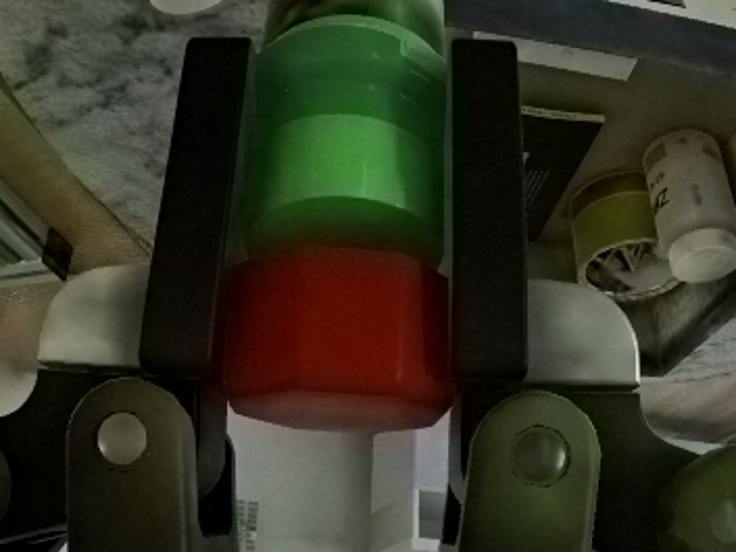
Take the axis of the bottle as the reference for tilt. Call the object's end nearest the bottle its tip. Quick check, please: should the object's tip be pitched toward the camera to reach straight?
No
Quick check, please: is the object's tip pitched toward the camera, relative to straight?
Yes
